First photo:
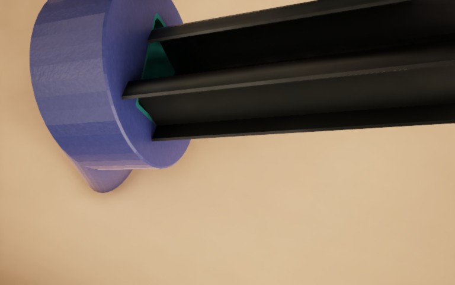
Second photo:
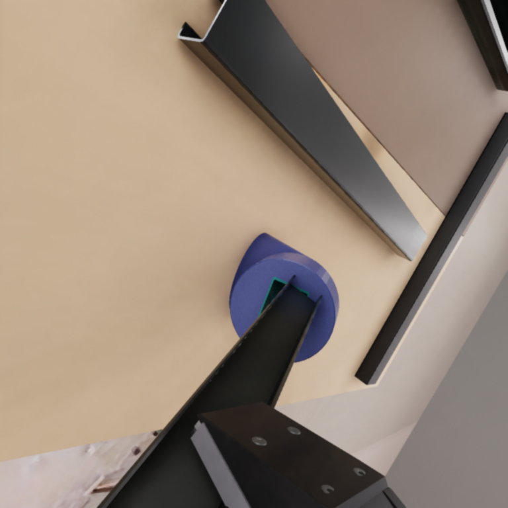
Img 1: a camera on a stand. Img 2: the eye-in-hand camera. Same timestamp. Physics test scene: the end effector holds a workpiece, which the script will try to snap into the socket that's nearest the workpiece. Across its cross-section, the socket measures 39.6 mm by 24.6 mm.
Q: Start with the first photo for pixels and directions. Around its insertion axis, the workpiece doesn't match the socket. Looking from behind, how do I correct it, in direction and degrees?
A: Counter-clockwise by 14°
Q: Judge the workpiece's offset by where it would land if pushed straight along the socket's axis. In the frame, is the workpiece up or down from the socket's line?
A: It's down from the line in the frame.
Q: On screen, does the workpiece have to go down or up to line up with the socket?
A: Up
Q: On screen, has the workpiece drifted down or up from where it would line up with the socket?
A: Down
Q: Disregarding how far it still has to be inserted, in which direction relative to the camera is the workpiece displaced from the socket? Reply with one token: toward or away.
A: toward
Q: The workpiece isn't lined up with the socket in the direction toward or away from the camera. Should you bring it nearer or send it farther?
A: Farther
